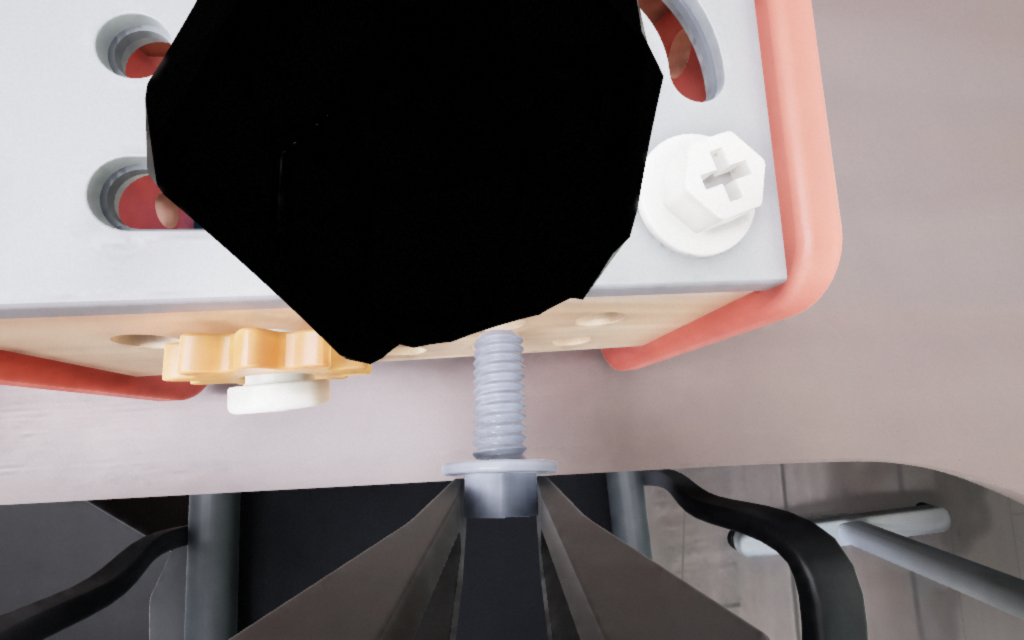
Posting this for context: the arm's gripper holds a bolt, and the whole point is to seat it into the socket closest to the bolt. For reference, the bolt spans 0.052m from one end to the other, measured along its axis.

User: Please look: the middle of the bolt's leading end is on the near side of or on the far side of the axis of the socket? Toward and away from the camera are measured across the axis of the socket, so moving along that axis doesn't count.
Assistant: Near side

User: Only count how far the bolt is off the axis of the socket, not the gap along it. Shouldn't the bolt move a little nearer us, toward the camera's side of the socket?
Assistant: No

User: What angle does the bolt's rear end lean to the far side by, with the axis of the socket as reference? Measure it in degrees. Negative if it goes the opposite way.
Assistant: -7.2

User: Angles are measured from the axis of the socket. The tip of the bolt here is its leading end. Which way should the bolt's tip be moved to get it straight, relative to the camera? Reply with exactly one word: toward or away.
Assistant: toward
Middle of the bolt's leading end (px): (499,336)
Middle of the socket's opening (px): (499,324)
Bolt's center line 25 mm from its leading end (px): (501,415)
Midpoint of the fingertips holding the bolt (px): (501,496)
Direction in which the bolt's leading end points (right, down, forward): [-0.03, -0.92, 0.38]
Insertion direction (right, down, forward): [-0.09, -0.96, 0.26]
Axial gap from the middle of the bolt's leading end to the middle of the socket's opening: 4.9 mm
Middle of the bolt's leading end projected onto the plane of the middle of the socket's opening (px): (498,321)
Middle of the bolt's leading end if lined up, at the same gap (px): (500,339)
